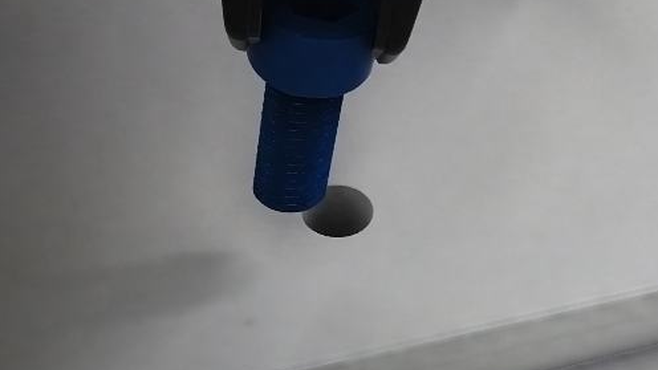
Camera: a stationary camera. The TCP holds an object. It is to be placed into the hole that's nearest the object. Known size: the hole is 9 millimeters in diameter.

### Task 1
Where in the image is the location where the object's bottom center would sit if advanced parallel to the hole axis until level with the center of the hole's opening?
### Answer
[284, 259]

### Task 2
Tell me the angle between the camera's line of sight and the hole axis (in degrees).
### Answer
43°

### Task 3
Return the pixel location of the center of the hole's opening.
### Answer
[337, 210]

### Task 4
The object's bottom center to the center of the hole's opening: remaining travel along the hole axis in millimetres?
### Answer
12.2 mm

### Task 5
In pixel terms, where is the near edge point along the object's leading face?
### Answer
[286, 216]

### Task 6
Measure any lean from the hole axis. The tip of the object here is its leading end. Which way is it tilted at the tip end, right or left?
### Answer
left

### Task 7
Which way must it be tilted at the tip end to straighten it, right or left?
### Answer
right

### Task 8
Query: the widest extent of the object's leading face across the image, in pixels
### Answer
73 px

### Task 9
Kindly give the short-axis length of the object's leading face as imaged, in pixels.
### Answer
52 px

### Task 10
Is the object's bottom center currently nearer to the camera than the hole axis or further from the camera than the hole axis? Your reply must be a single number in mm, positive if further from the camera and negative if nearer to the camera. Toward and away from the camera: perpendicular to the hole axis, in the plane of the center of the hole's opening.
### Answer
-8.6

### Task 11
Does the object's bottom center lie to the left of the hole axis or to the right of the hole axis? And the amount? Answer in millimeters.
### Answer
Left, 5.9 mm

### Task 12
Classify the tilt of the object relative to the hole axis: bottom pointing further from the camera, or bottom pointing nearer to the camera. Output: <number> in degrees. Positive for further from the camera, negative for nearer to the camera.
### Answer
1

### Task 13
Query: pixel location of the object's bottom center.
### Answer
[289, 189]

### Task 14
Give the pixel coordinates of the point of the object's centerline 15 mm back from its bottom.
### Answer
[306, 93]
